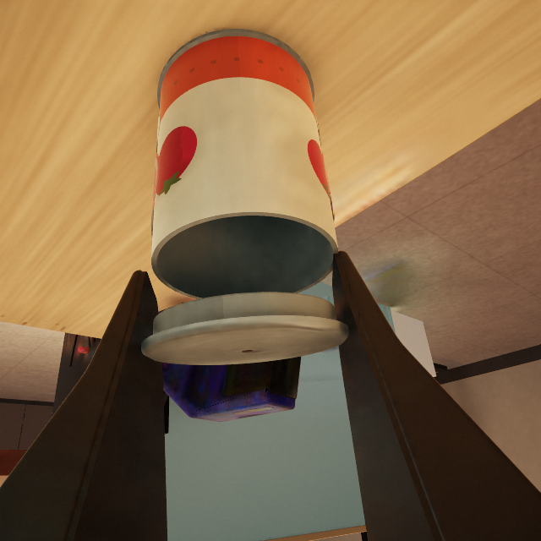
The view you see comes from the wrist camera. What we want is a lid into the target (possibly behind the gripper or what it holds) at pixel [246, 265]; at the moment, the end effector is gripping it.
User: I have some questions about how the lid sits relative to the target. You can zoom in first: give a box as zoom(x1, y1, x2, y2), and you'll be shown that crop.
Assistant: zoom(80, 90, 390, 400)
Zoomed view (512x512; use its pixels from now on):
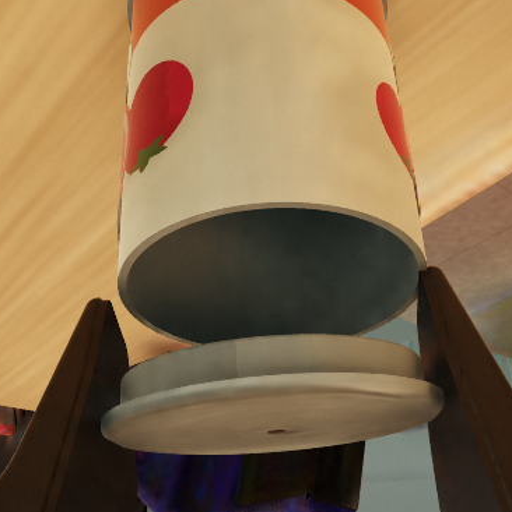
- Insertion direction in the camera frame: [-0.08, -0.88, 0.46]

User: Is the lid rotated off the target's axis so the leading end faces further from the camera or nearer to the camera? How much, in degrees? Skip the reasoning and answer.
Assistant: 8.2° nearer

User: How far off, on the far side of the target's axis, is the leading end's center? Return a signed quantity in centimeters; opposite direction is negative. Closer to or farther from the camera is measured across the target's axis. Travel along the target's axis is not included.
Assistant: 0.22

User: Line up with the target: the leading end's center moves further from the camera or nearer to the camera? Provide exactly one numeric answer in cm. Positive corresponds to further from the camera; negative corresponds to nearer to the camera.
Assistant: -0.22
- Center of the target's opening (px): (275, 291)
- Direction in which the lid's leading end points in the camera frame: [-0.09, -0.94, 0.33]
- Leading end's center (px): (273, 377)
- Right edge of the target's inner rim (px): (419, 283)
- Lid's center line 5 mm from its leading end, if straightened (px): (275, 411)

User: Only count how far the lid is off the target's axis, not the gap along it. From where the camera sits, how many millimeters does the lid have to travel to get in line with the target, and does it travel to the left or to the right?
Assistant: 1.0 mm, to the right
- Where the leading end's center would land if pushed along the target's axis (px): (269, 298)

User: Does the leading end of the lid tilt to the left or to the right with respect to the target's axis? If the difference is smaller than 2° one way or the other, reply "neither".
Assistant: neither

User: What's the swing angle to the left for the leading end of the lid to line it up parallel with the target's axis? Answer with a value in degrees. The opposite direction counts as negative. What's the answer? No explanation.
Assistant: -0.8
